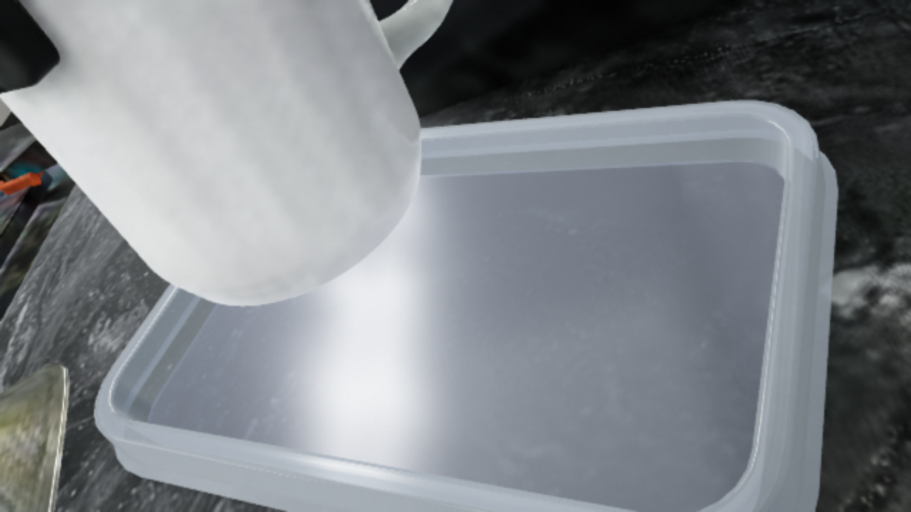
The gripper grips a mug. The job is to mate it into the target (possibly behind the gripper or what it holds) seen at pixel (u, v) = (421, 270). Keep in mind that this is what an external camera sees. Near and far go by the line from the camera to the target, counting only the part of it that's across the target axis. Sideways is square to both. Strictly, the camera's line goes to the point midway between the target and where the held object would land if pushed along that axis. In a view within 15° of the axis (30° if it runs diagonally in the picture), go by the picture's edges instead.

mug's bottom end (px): (299, 207)
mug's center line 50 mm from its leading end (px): (198, 45)
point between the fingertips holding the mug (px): (28, 62)
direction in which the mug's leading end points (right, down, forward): [0.31, 0.67, 0.67]
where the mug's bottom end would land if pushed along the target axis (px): (372, 307)
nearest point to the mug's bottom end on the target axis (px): (355, 166)
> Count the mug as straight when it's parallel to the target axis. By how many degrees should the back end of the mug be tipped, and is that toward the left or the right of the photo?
3°, toward the left.
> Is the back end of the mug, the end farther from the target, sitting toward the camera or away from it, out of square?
Toward the camera
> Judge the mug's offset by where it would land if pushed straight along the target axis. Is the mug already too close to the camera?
Yes
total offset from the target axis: 18 mm
